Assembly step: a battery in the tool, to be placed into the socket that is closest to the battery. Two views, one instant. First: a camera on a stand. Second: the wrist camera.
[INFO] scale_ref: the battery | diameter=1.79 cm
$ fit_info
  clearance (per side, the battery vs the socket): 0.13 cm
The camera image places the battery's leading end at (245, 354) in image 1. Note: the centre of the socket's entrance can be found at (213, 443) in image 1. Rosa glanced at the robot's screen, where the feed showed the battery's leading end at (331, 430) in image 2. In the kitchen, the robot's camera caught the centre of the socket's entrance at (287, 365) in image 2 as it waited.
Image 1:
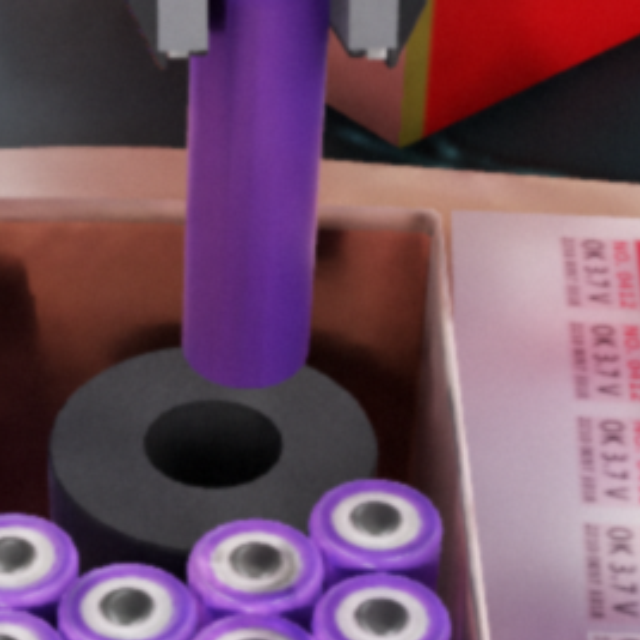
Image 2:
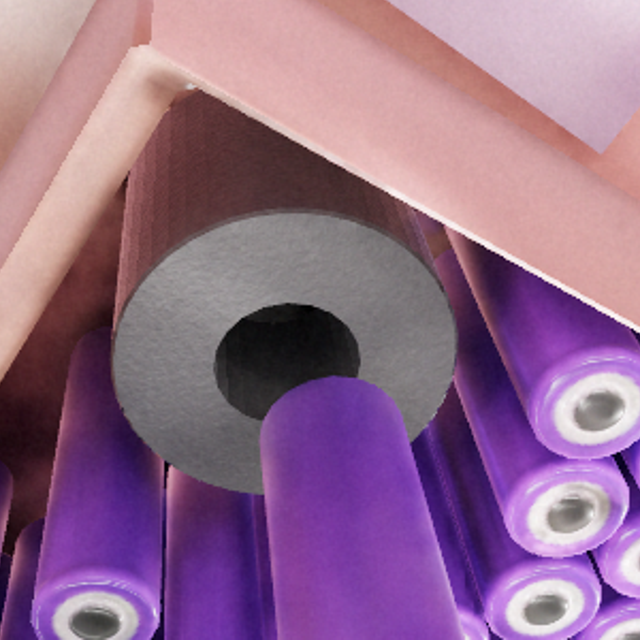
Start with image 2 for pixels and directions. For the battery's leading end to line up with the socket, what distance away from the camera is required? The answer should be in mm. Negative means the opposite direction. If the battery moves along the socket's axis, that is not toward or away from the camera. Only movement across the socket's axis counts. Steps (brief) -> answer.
Image 2: leading end at (331, 430), socket at (287, 365)
Image 1: leading end at (245, 354), socket at (213, 443)
Let g be the gap along the axis, d the offset away from image 2's camera, and s the offset to the right in image 2
s ≈ 4.3 mm
In image 2 it looks 8.9 mm out along the axis: 0.58 g + 0.81 d - 0.02 s = 8.9
In image 1 it looks 12.8 mm out along the axis: 0.77 g - 0.41 d - 0.48 s = 12.8
Solving: g = 18.3 mm, d = -2.0 mm
Answer: 2.0
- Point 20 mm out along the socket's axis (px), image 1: (215, 334)
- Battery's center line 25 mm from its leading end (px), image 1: (251, 207)
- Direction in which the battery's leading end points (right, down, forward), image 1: [-0.06, 0.78, 0.63]
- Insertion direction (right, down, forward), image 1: [-0.04, 0.77, 0.64]
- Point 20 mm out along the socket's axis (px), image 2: (300, 458)
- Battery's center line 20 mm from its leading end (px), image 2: (352, 543)
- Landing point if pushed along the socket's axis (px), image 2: (315, 349)
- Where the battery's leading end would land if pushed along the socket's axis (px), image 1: (242, 452)
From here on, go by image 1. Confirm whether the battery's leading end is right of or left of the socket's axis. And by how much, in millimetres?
4.3 mm right
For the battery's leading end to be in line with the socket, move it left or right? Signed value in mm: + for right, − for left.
-4.3
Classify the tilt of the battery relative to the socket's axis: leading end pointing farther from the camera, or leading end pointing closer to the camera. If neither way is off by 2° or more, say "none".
none
